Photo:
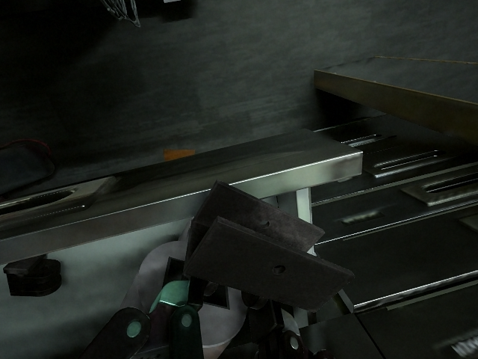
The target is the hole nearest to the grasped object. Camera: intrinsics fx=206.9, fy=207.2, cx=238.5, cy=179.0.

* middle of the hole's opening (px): (198, 282)
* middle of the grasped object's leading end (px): (223, 290)
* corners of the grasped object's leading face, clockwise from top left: (196, 273), (247, 289), (250, 307), (194, 292)
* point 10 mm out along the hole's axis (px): (204, 271)
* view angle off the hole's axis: 46°
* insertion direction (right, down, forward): [-0.49, 0.82, 0.28]
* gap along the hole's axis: 19.1 mm
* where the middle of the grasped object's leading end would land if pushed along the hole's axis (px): (208, 311)
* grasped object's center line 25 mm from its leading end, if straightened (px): (244, 260)
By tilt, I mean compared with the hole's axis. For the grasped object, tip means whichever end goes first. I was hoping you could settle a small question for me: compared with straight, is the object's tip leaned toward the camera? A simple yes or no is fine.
No
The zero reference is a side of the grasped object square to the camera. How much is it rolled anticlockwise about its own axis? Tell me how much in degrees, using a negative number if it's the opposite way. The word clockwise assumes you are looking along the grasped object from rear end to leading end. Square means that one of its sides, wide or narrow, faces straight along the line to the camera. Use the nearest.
36
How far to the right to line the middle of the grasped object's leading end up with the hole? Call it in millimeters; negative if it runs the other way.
-16.2
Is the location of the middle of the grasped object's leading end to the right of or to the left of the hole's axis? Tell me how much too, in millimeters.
right, 16.2 mm
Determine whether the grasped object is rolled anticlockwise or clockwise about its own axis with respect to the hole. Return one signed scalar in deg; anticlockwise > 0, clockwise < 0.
-1
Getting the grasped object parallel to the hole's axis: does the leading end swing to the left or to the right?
right
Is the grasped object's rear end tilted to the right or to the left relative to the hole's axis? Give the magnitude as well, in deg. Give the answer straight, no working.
right, 2°
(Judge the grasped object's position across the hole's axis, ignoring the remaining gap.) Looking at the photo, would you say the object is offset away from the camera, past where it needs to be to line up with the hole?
No
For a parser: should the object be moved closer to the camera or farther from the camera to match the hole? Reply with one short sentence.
It should be moved farther from the camera.
